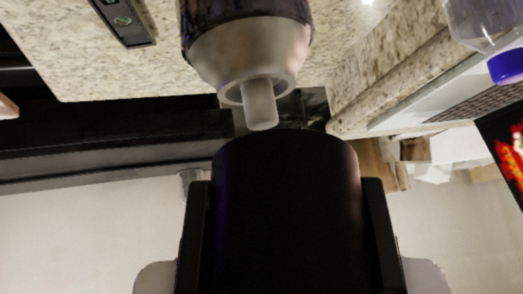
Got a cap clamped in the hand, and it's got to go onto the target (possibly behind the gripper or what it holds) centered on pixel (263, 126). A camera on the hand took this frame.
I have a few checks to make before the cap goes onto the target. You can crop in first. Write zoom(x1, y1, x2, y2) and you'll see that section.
zoom(150, 70, 360, 280)
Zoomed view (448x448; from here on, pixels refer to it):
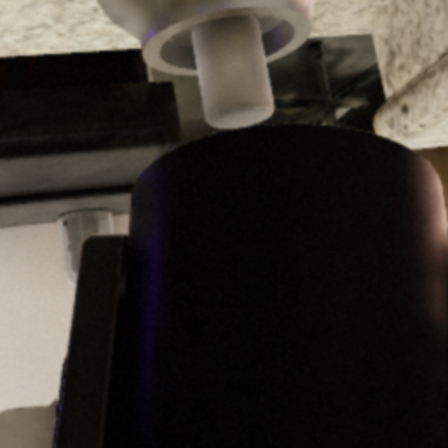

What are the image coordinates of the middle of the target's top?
[240, 120]

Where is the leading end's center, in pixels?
[285, 205]

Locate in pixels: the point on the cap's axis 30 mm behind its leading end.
[292, 385]

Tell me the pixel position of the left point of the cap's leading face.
[135, 214]

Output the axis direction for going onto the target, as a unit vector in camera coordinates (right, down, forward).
[-0.17, -0.96, 0.22]

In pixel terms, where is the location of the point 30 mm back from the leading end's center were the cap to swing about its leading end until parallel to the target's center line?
[318, 388]

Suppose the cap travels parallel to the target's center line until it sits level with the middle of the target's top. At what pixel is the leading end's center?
[268, 116]

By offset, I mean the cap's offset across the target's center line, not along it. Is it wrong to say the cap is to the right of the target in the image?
No

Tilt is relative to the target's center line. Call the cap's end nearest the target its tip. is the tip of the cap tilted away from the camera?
yes

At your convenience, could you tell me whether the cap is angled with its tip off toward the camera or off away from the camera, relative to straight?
Away

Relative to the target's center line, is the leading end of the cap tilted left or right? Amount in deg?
right, 8 deg

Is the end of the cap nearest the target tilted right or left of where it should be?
right
